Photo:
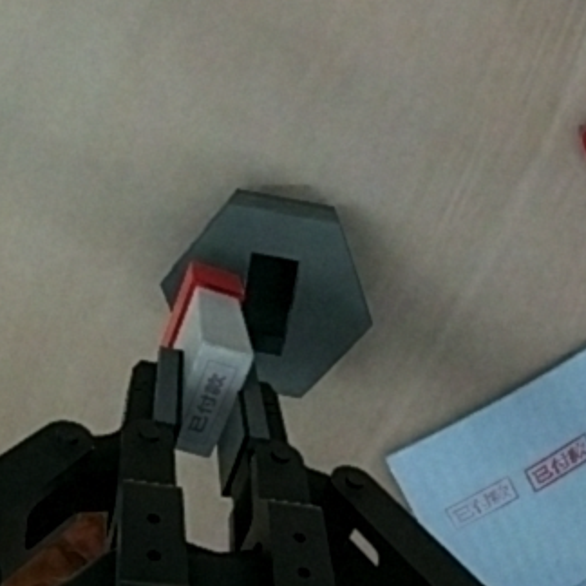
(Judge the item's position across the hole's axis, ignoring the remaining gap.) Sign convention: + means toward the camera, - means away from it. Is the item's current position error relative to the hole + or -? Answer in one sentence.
The error is -.
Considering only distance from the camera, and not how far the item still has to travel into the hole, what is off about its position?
It is too far from the camera
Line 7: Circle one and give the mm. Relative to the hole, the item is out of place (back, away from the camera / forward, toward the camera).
Back, away from the camera, 7 mm
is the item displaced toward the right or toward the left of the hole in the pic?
toward the left
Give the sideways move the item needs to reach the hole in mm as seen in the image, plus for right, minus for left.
+24 mm
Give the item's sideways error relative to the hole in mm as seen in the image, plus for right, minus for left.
-24 mm
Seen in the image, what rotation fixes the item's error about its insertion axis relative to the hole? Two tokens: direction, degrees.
anticlockwise 10.9
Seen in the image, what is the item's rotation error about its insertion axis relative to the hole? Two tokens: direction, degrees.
clockwise 10.9
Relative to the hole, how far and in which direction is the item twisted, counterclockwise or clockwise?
It's twisted 10.9° clockwise.
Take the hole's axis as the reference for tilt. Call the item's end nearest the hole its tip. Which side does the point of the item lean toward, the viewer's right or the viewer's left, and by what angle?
The viewer's left, 10.8°
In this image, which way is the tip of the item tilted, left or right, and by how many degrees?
Left, 10.8 degrees
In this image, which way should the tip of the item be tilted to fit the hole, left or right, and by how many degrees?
Right, 10.8 degrees
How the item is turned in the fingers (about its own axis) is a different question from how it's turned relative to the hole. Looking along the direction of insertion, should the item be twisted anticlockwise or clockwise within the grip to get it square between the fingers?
anticlockwise
